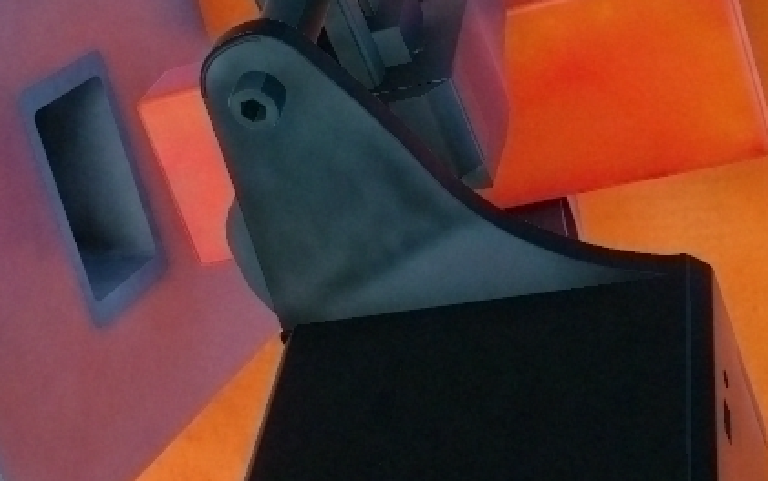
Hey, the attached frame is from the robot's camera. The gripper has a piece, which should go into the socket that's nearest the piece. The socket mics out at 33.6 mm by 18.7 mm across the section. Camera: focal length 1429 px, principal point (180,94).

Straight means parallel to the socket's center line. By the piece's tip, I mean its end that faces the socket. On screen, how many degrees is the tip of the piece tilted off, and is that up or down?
7°, down

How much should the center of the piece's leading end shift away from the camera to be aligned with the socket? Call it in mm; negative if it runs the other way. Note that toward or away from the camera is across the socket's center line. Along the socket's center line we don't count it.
-2

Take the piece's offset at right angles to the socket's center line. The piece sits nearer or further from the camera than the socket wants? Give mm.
Further, 2 mm.

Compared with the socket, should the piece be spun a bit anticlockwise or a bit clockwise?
clockwise

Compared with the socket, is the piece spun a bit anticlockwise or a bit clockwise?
anticlockwise

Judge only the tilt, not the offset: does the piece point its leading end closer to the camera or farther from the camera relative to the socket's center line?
Closer

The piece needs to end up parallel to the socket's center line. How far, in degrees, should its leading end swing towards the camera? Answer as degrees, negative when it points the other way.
-11

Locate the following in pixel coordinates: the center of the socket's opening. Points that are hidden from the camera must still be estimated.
(97,187)

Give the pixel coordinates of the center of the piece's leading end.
(180,169)

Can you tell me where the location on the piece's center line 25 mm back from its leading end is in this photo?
(325,135)

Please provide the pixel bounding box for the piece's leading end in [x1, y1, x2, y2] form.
[132, 69, 224, 270]

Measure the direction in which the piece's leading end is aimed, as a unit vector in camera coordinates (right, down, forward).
[-0.89, 0.22, 0.41]

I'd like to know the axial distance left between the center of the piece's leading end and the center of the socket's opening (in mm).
16

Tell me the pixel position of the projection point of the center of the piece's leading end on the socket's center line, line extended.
(174,180)

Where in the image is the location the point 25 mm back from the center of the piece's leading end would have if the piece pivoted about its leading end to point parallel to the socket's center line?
(315,156)

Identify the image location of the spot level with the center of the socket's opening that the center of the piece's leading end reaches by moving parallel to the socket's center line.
(104,176)
